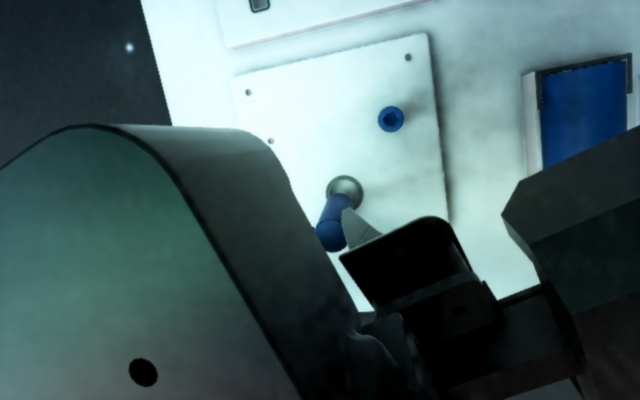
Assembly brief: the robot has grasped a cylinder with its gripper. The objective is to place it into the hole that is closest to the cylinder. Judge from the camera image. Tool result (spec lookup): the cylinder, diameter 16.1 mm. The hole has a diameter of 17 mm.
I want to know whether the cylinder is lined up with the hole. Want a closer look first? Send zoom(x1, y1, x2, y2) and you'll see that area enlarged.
zoom(280, 160, 380, 260)
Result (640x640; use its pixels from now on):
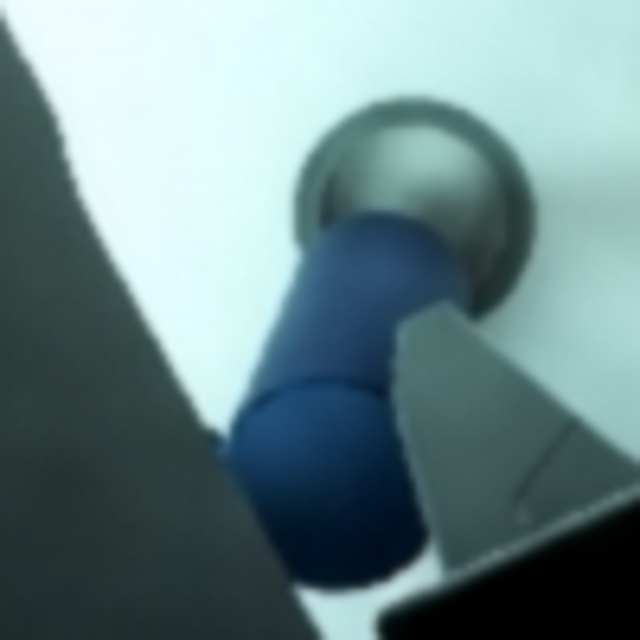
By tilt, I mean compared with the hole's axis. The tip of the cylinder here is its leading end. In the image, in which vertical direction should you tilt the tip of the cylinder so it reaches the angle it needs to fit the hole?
Down
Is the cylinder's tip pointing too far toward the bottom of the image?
No
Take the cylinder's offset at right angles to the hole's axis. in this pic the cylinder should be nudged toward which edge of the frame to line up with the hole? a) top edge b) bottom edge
a
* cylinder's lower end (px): x=380, y=296
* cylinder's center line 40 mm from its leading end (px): x=341, y=444
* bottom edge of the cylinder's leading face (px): x=379, y=381
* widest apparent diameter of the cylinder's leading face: 179 px
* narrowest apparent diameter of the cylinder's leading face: 170 px
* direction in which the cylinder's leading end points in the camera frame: [0.12, -0.26, 0.96]
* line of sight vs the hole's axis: 14°
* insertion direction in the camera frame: [0.19, -0.23, 0.96]
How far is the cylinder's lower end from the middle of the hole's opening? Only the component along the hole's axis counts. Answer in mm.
Can't tell exactly when looking along the axis: about 0 to 12 mm. A side view would help.
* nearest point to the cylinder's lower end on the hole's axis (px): x=408, y=226
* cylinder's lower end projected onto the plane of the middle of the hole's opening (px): x=385, y=288
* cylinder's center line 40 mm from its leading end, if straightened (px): x=306, y=428
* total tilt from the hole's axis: 4°
